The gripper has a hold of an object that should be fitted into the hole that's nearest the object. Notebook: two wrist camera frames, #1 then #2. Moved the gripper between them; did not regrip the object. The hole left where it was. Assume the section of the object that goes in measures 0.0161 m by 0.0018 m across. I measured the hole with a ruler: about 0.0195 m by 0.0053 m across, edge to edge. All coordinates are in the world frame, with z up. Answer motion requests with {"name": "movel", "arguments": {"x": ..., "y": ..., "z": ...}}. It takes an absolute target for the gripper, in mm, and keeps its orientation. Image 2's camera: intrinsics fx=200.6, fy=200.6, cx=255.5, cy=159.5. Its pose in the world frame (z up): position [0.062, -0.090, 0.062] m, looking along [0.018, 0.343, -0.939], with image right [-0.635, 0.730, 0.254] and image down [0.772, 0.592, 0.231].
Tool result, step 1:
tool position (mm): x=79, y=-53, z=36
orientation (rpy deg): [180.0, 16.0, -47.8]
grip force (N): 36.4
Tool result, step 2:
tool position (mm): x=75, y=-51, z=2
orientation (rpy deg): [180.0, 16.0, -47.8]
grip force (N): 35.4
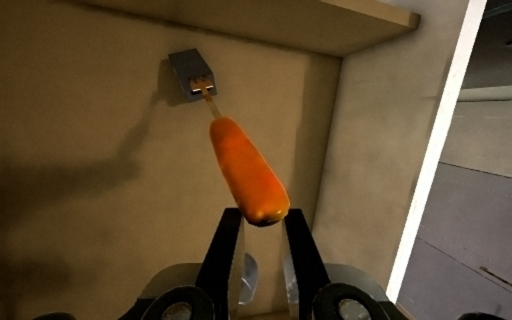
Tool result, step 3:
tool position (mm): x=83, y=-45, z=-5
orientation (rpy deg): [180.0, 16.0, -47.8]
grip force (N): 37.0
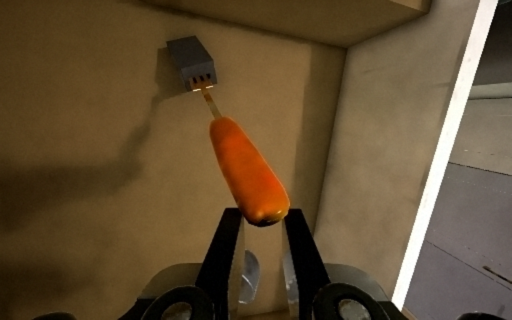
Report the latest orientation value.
[180.0, 16.0, -47.8]
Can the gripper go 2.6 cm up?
{"name": "movel", "arguments": {"x": 83, "y": -45, "z": 21}}
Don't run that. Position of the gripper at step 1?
x=79, y=-53, z=36
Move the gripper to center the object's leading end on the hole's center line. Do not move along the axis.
{"name": "movel", "arguments": {"x": 84, "y": -36, "z": -12}}
